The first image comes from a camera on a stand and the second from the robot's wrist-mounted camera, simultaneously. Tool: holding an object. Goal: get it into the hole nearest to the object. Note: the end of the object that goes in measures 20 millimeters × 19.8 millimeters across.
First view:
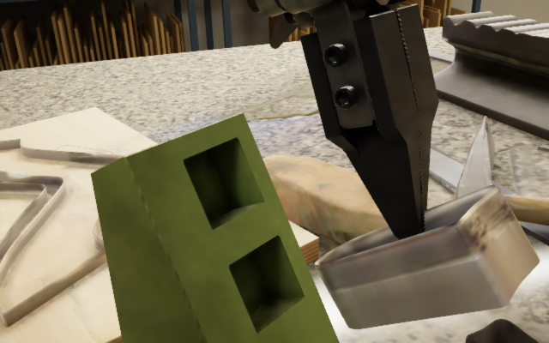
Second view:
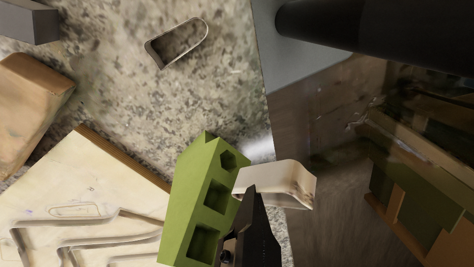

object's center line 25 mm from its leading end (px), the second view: (262, 185)
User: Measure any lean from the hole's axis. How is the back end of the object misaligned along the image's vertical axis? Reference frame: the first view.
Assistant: Tilted up
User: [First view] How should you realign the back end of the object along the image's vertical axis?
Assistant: Tilt it down
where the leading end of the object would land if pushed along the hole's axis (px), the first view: (278, 290)
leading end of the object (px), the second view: (238, 185)
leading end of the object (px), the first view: (336, 286)
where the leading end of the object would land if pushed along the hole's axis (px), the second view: (217, 190)
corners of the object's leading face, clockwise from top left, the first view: (310, 264), (329, 250), (362, 308), (344, 324)
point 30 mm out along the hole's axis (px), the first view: (334, 276)
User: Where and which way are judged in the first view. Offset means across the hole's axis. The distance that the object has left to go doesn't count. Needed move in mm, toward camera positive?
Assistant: 4.2 mm
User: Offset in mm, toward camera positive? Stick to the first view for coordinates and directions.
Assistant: -4.2 mm
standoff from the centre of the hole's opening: 26.4 mm
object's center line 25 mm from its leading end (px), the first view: (400, 268)
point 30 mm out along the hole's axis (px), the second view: (243, 192)
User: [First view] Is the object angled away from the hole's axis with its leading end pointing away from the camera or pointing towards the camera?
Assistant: away
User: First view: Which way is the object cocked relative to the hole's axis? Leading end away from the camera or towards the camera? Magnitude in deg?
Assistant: 3° away
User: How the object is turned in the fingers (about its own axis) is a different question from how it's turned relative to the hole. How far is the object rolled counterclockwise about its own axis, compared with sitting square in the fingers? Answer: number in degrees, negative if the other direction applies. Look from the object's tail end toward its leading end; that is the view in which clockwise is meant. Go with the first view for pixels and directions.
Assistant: -1
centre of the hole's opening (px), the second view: (218, 196)
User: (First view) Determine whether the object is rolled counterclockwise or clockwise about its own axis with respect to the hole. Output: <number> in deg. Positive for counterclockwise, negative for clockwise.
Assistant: 1
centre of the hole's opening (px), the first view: (268, 282)
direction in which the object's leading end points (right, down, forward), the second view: [-0.64, 0.21, 0.74]
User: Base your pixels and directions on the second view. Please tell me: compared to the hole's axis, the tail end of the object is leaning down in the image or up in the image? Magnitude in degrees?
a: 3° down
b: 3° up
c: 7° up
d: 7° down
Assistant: d
